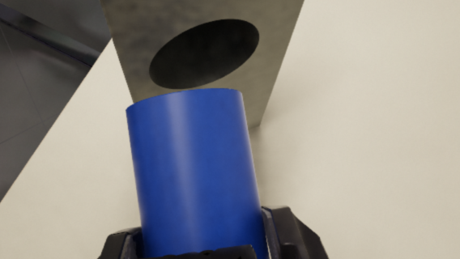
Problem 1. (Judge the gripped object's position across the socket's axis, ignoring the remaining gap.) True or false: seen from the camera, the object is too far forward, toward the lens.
True
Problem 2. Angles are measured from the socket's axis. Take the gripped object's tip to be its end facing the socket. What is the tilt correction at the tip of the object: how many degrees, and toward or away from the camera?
13° away from the camera
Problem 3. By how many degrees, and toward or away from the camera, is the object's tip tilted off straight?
13 degrees, toward the camera.
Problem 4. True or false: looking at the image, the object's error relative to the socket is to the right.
False
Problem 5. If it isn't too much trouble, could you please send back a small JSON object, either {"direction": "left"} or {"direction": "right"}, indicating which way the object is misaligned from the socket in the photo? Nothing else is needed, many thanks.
{"direction": "left"}
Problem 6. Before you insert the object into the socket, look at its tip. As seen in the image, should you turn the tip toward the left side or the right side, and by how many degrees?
The left side, 13 degrees
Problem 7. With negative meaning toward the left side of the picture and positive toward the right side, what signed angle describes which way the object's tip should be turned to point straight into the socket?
-13°
